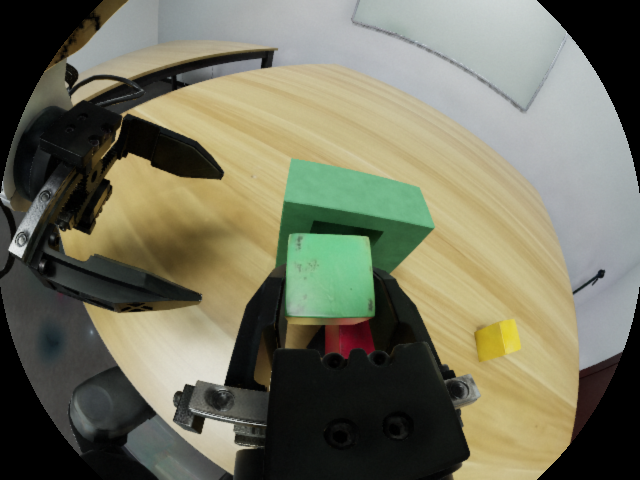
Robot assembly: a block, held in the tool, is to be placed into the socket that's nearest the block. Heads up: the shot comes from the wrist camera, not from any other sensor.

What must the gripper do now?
Swing the block's tail end 9° toward the viewer, pivoting on its leading end. Twist it 8° clockwise, as seen from its tail end. Shift the block 8.8 mm to the right and 18.0 mm away from the viewer. Then guide it straight in.
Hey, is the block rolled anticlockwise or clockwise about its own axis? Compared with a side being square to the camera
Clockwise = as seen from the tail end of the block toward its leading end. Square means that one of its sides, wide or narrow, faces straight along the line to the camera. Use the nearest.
Clockwise
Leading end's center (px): [325, 250]
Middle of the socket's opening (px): [340, 246]
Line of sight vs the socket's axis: 56°
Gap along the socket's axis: 14.2 mm
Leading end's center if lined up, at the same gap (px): [340, 265]
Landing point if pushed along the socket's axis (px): [325, 230]
